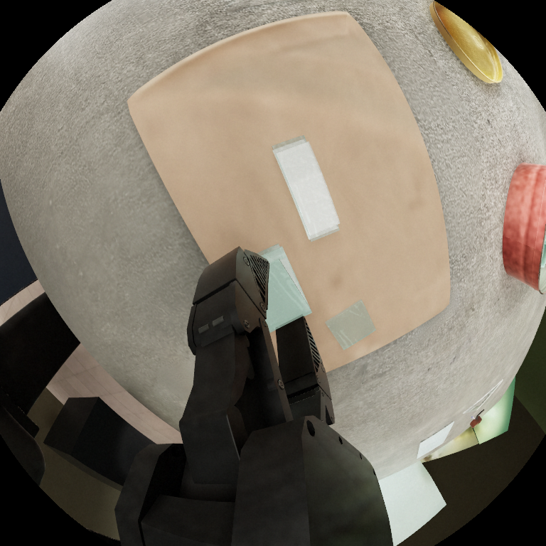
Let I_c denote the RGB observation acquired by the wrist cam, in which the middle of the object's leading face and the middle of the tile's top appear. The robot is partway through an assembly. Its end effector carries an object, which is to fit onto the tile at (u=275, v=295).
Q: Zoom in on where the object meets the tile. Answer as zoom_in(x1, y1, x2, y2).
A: zoom_in(200, 230, 320, 350)
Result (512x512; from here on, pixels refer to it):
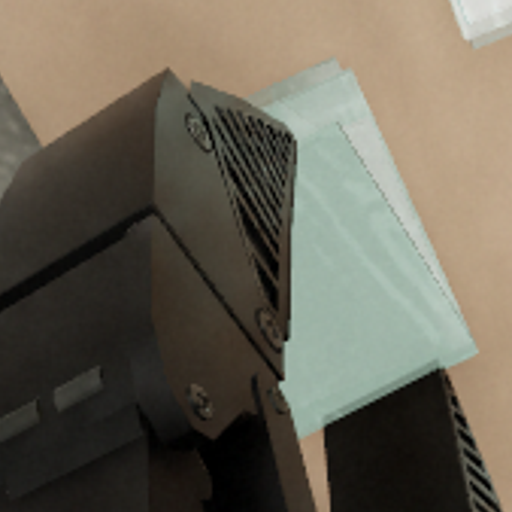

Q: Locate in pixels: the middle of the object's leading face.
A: [309, 292]

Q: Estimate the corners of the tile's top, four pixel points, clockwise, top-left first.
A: [164, 212], [371, 118], [468, 337], [281, 416]

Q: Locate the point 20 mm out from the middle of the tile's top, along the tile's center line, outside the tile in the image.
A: [332, 329]

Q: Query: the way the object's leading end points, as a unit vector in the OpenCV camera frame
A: [-0.02, -0.38, 0.93]

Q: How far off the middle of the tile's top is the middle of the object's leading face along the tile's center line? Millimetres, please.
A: 14.3 mm

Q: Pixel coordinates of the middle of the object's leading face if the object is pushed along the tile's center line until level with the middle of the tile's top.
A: [303, 258]

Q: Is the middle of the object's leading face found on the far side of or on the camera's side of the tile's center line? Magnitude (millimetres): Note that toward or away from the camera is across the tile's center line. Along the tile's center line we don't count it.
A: camera's side, 5.4 mm

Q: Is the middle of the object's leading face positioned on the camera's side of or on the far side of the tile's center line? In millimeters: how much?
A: camera's side, 5.4 mm

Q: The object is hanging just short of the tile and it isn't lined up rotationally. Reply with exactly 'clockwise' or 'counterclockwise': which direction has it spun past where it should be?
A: counterclockwise

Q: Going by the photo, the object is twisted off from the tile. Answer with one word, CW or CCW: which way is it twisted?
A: CCW

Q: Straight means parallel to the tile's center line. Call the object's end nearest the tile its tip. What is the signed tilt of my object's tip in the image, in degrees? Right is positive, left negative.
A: 3°

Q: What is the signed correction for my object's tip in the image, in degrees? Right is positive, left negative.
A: -3°
